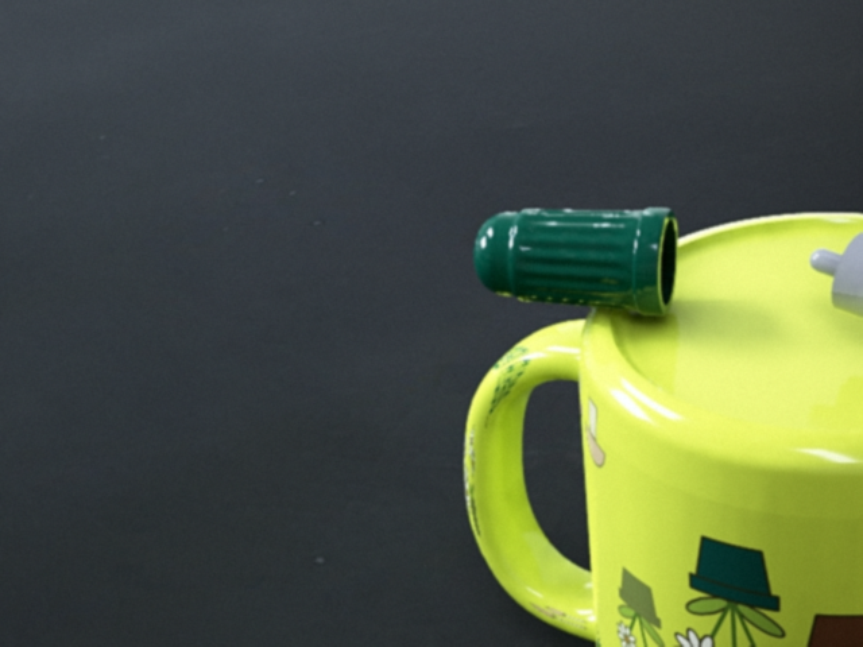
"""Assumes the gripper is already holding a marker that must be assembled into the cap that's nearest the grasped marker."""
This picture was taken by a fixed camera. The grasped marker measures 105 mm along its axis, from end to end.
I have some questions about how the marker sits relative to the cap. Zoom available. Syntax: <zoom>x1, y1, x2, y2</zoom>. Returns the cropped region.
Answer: <zoom>553, 120, 863, 430</zoom>
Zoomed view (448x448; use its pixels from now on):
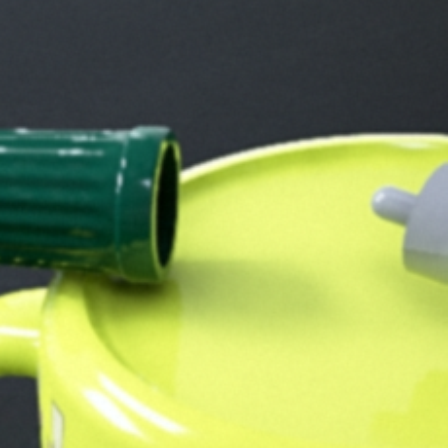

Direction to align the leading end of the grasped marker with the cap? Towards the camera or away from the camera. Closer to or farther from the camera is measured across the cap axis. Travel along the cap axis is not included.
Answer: away

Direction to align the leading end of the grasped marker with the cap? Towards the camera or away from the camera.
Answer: away

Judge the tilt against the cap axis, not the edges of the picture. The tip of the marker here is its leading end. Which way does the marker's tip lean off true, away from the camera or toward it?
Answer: Away

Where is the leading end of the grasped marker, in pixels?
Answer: (372, 198)

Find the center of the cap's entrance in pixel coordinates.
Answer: (166, 205)

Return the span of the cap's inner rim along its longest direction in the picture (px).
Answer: 124 px

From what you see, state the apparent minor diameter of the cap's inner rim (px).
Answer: 22 px

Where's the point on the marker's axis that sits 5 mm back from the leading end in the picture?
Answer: (412, 211)

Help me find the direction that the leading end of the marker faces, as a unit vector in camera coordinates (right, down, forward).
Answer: [-0.77, -0.33, 0.54]

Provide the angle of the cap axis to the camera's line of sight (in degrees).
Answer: 80 deg

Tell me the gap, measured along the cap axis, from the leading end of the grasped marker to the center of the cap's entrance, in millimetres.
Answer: 25 mm

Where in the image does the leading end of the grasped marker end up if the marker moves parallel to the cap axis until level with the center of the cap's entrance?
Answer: (161, 187)

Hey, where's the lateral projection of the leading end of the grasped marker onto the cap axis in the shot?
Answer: (375, 216)
